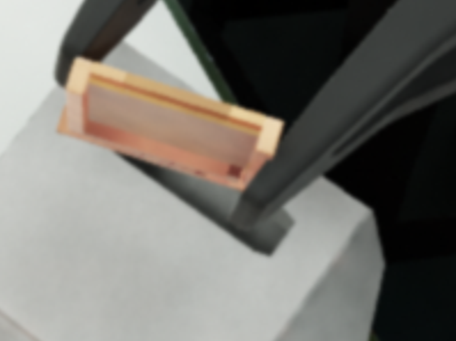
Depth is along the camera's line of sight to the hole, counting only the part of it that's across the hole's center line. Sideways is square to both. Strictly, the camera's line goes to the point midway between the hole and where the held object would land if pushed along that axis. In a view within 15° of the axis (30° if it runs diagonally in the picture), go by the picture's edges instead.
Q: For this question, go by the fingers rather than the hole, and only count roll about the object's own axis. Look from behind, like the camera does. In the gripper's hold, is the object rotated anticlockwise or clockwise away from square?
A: It's rotated anticlockwise by 21 degrees.
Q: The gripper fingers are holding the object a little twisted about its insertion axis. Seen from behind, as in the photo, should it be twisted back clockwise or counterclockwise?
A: Clockwise
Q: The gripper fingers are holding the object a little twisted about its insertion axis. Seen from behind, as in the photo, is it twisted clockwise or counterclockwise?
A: Counterclockwise
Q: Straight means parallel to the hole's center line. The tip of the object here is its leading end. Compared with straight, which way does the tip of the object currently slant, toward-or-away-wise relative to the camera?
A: Away from the camera
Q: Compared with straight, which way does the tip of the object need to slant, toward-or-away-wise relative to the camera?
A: Toward the camera
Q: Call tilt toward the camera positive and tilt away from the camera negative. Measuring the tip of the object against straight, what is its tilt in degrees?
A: -11°
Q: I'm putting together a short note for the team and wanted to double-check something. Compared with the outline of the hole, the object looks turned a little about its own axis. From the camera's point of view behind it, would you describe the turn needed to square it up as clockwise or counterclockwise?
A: Clockwise
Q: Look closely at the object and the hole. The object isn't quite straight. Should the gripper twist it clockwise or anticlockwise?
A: clockwise
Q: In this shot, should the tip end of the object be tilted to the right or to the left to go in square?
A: It should be tilted to the right.
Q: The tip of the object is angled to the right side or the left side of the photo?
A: It is angled to the left side.
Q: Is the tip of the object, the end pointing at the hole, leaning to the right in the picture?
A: No
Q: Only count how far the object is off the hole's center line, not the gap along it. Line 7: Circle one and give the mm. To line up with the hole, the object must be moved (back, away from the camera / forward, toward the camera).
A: Back, away from the camera, 1.1 mm
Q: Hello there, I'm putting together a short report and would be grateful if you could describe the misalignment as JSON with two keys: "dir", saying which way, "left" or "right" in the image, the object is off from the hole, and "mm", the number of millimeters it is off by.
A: {"dir": "left", "mm": 2.0}
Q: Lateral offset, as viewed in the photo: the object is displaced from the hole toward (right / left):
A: Left
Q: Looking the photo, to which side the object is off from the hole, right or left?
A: Left
